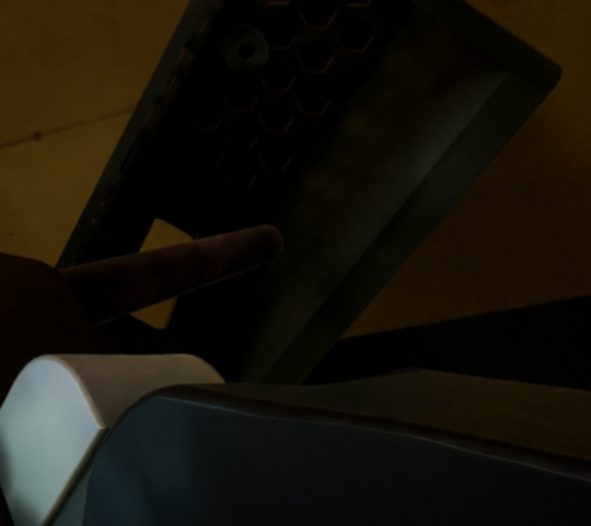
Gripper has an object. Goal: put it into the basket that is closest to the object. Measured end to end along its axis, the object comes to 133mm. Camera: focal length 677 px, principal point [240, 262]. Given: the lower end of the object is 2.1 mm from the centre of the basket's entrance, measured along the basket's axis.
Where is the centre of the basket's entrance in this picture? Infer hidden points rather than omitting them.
[242, 212]
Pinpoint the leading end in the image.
[270, 243]
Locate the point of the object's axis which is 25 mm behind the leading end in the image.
[231, 254]
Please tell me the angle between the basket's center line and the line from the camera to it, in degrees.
27
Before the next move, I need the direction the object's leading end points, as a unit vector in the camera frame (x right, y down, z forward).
[0.38, -0.13, 0.92]
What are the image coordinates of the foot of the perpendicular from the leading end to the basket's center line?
[241, 216]
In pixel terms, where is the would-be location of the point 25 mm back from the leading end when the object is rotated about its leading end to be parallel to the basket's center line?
[262, 297]
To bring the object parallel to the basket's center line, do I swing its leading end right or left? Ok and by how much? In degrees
20° left
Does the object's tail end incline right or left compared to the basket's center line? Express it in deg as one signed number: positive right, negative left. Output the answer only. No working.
-20
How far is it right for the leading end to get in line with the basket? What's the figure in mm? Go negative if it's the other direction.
-8.3
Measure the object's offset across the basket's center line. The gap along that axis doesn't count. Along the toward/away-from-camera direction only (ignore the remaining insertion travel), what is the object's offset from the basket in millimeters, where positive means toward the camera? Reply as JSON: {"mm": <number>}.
{"mm": -6.0}
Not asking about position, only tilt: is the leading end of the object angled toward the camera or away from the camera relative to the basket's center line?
Away
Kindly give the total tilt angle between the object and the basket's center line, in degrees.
27
